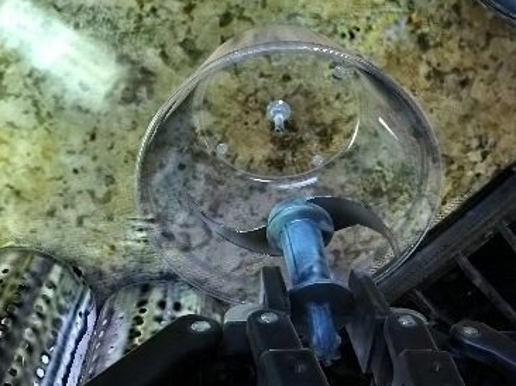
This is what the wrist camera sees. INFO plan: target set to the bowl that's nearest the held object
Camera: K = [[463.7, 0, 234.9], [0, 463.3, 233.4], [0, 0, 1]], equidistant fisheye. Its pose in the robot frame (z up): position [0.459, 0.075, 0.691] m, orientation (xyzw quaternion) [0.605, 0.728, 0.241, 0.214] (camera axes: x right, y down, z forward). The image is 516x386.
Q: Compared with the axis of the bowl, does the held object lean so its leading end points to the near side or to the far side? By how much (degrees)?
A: 0.4° to the far side
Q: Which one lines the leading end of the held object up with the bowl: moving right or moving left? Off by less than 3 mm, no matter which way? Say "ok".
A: ok
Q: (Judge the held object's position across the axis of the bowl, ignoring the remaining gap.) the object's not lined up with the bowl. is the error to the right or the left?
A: to the right
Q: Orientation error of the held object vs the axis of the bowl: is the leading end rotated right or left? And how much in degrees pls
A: 0.6° left
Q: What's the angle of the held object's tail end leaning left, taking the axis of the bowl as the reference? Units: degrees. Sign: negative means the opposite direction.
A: -0.6
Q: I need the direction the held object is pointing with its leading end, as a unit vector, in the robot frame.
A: [0.01, -0.01, -1.00]
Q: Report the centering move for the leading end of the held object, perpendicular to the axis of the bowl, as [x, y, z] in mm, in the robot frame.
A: [-8.0, -5.2, 0.0]
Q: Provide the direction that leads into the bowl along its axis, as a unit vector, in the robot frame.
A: [0.00, 0.00, -1.00]
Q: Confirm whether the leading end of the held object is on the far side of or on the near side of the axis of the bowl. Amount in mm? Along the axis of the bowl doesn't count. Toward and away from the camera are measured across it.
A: 9 mm to the far side
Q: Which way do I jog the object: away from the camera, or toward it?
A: toward
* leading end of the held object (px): x=298, y=219
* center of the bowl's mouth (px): x=290, y=200
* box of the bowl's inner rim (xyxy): [141, 52, 434, 305]
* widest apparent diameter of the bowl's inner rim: 295 px
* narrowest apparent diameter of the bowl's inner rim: 251 px
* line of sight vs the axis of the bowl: 33.8°
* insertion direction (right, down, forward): [0.02, -0.61, 0.79]
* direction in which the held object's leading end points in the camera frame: [0.01, -0.60, 0.80]
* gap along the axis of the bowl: 2 mm
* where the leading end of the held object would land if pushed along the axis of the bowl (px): x=297, y=216
